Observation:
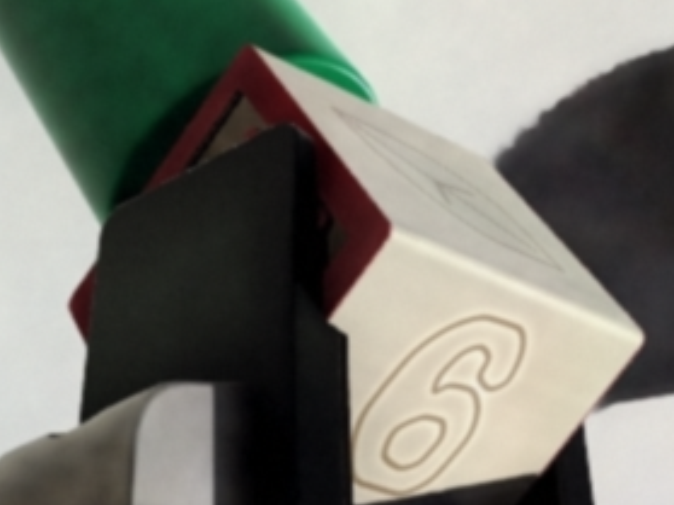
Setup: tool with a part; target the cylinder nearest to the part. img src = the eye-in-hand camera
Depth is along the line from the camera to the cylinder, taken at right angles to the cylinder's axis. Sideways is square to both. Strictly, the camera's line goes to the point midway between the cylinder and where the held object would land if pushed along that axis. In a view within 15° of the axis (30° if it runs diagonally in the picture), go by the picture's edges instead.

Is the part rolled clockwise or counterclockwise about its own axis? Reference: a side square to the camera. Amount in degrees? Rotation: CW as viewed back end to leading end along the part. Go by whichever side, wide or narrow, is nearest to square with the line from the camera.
Counterclockwise, 27°
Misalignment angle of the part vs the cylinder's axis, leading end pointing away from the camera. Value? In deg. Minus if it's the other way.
7
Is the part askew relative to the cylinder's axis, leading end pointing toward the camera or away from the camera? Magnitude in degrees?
Away, 7°
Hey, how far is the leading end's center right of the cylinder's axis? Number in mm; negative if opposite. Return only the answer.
0.1
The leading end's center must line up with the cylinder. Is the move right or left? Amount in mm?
Left, 0.1 mm
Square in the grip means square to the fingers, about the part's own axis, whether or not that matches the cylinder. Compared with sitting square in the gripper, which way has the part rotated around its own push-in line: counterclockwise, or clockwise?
It has rotated counterclockwise, by 10 degrees.
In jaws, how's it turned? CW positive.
-10°
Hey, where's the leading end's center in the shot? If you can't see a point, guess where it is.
(281, 223)
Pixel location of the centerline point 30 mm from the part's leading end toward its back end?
(419, 430)
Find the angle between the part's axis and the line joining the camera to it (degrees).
41°
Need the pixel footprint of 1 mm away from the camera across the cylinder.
7.1
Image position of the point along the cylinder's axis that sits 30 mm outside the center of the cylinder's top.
(396, 399)
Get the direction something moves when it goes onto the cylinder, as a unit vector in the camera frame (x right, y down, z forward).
[-0.45, -0.56, 0.70]
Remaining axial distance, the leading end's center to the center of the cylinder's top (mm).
6.2 mm
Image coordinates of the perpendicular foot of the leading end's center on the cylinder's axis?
(278, 221)
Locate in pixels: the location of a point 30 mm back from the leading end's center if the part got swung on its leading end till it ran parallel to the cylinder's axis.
(434, 454)
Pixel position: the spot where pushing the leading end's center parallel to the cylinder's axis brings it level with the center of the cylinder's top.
(254, 183)
